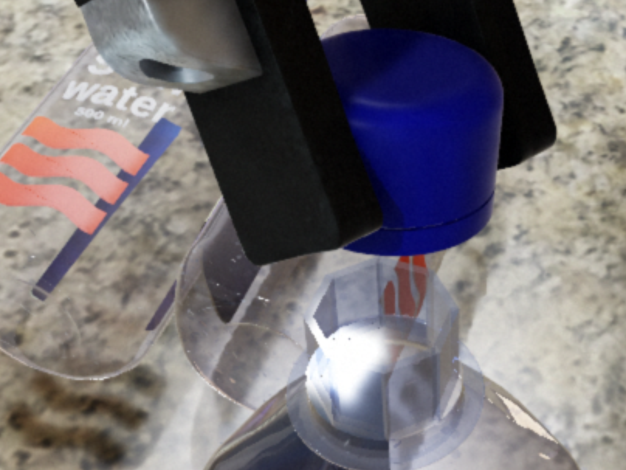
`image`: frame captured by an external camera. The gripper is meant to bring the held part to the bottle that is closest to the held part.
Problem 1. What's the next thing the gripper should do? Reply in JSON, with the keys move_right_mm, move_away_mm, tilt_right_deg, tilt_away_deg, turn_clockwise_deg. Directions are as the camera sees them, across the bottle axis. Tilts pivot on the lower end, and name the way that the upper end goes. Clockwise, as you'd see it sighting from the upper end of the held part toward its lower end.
{"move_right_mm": -1.8, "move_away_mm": 0.9, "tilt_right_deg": -4, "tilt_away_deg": -14, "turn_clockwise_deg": 0}
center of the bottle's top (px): (381, 312)
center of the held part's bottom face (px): (388, 201)
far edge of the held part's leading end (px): (384, 151)
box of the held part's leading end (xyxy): [282, 151, 492, 257]
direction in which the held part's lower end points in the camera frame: [-0.07, 0.81, 0.58]
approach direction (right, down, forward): [-0.01, 0.65, 0.76]
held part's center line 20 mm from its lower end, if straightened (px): (383, 88)
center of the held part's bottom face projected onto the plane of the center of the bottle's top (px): (393, 316)
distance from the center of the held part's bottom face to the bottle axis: 2 mm
